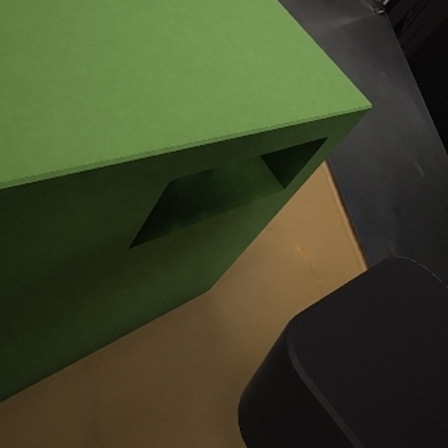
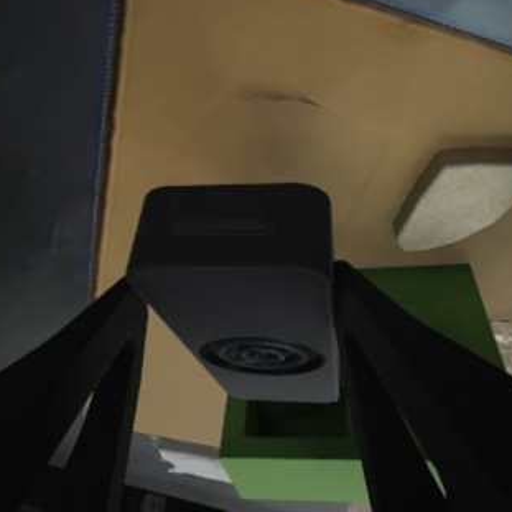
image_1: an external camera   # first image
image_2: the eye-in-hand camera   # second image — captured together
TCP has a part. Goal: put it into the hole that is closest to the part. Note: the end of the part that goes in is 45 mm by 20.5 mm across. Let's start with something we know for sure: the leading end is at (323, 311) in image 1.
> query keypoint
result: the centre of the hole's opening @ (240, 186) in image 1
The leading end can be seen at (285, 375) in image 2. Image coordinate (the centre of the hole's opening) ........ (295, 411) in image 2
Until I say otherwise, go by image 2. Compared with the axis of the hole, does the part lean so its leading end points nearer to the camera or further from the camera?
Further
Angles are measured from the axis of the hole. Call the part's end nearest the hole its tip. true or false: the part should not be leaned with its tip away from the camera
true
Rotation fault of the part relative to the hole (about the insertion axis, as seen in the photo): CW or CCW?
CW
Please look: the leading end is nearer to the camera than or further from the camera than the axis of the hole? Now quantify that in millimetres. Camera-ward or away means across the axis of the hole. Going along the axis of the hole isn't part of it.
2 mm further
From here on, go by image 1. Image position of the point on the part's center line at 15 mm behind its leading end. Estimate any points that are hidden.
(382, 377)
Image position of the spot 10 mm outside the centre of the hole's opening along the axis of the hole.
(267, 223)
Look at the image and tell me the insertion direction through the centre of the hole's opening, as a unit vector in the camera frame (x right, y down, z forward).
[-0.57, -0.74, 0.36]
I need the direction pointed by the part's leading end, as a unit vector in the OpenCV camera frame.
[-0.65, -0.57, 0.51]
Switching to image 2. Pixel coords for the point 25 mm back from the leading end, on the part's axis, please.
(278, 359)
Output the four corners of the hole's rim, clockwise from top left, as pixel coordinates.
(248, 387), (344, 386), (347, 437), (242, 437)
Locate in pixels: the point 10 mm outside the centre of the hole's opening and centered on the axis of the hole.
(292, 401)
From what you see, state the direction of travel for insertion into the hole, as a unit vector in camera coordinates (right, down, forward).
[0.16, 0.78, 0.61]
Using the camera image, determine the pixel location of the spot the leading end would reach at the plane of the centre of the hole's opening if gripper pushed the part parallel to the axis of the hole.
(294, 407)
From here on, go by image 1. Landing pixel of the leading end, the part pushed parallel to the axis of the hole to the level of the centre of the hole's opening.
(238, 190)
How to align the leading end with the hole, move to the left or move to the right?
Right
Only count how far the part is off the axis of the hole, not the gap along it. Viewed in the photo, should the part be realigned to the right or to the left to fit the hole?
Right
